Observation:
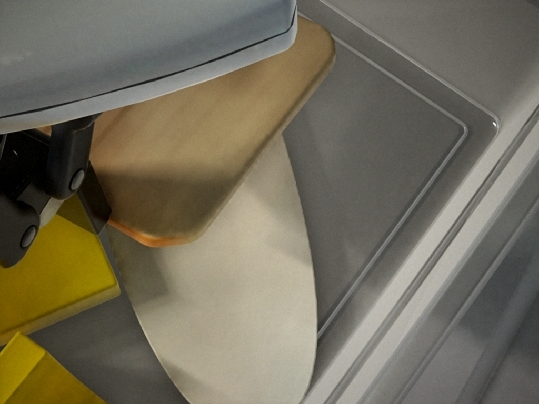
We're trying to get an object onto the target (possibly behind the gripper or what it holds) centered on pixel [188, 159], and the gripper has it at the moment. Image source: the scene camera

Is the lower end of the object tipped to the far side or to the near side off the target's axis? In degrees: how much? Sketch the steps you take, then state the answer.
Lower end at (167, 97)
10 mm back along its center line: (165, 83)
If it were straight, that would be at (165, 84)
The difference has a component of 0.8 px to the far side
At about 3.76 px/mm, that's 0.8 / 3.76 = 0.2 mm
Its rear end leans asin(0.2 / 10) = 1° that way, so its lower end points to the near side
So: 1 degree to the near side
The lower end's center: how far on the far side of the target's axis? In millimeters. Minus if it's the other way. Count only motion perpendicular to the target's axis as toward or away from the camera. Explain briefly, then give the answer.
Lower end at (167, 97), target at (188, 159)
Gap along the axis ≈ 40.1 mm
Pushed straight on, it lands at (174, 147)
Its miss has a component of 13.5 px to the far side
Scale that way ≈ 3.43 px/mm
Offset = 13.5 / 3.43 = 3.9 mm
So: 3.9
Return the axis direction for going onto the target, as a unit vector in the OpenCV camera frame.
[-0.01, 0.29, 0.96]
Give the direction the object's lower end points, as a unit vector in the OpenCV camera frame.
[0.00, 0.31, 0.95]
